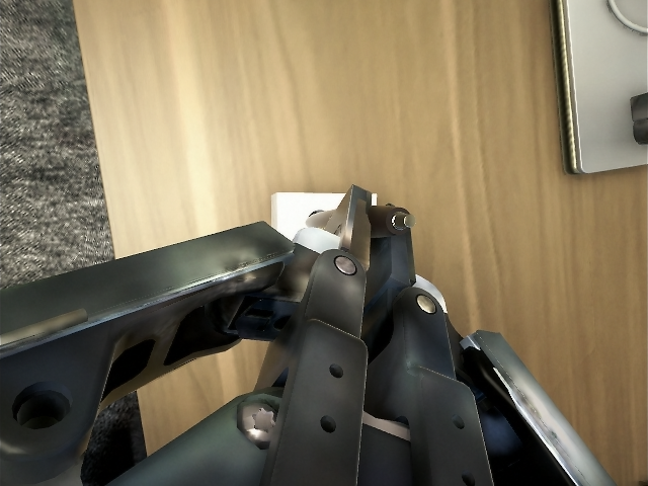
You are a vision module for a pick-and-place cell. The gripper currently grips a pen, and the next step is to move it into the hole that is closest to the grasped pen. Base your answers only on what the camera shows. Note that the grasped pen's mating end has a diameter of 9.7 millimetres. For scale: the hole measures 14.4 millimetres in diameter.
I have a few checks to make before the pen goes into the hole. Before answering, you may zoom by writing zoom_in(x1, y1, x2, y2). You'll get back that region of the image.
zoom_in(240, 180, 350, 290)
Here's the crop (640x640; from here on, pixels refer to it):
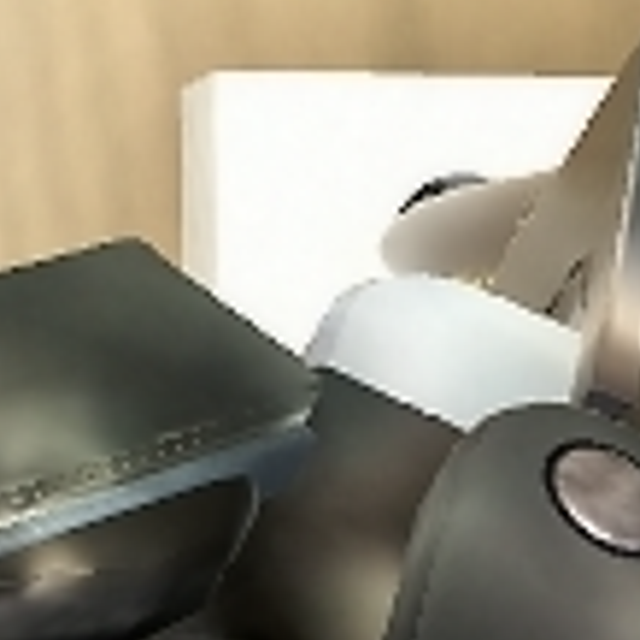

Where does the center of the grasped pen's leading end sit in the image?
(405, 248)

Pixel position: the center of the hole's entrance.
(463, 249)

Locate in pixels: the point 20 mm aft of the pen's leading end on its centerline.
(445, 248)

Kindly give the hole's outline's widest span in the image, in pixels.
154

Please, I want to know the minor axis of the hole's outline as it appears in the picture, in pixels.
148

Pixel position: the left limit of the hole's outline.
(388, 250)

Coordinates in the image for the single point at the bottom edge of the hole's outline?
(463, 326)

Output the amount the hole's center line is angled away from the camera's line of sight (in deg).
11

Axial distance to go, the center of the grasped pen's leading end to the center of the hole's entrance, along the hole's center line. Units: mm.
Can't tell exactly from nearly end-on: about 0 to 22 mm. A look from the side would settle it.

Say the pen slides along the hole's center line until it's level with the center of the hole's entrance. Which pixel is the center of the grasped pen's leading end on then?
(401, 248)

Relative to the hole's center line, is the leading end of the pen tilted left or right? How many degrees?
0 degrees

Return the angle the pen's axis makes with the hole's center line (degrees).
2
